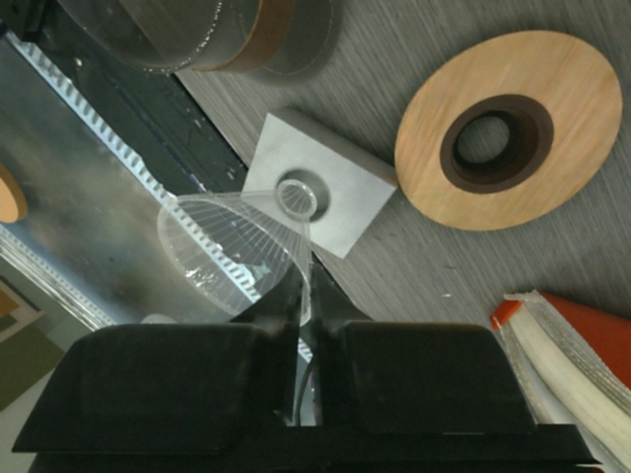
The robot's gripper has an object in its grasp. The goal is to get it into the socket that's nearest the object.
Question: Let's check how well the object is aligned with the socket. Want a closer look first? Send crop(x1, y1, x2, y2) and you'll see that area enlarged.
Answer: crop(190, 130, 360, 300)
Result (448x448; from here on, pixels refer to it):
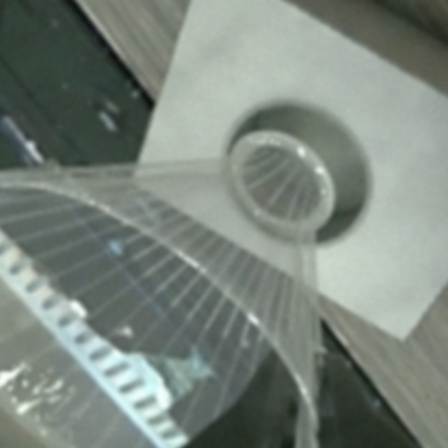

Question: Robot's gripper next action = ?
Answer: Tilt the object's rear end 6.3° right and 9.0° up in the image, pivoting on its leading end. Shift the object 3.5 mm down in the image. Then slide it straight in.

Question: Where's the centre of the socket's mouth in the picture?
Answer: (294, 178)

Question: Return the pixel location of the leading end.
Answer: (282, 182)

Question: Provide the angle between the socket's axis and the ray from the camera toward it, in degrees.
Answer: 29.9°

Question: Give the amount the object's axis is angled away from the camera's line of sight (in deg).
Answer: 41.9°

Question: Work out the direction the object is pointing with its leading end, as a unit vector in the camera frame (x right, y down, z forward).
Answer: [0.39, -0.61, 0.69]

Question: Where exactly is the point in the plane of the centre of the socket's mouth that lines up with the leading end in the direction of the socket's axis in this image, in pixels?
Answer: (295, 167)

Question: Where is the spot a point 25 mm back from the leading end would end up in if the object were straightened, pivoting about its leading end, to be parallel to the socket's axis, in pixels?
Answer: (248, 219)

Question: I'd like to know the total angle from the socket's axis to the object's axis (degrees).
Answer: 11.0°
